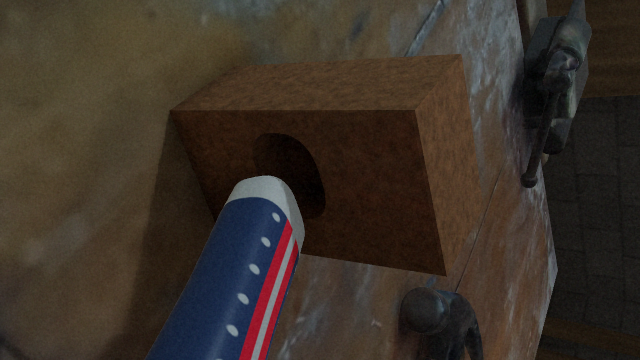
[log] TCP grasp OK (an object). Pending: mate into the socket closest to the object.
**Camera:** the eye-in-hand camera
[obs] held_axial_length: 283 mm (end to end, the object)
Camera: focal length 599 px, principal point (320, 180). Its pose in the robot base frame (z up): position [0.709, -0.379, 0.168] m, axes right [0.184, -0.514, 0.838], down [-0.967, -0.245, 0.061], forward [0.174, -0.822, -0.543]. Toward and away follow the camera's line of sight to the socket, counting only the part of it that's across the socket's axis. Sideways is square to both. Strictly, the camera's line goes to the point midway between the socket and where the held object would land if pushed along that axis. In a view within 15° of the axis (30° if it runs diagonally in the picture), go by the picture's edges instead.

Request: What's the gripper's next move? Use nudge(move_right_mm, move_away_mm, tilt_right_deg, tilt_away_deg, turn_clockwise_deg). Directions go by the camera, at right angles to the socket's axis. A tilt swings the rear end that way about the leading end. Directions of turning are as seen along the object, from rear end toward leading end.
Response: nudge(-3.1, -2.1, -13, 16, 0)
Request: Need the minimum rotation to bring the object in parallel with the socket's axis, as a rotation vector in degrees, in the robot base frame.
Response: [-14, -15, 0]
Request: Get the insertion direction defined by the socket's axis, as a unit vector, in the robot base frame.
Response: [0.73, -0.69, 0.00]
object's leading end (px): (272, 207)
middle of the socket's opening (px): (288, 177)
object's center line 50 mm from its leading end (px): (228, 314)
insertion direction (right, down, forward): [0.49, -0.54, 0.69]
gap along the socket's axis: 12.8 mm
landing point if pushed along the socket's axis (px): (292, 186)
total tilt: 20 degrees
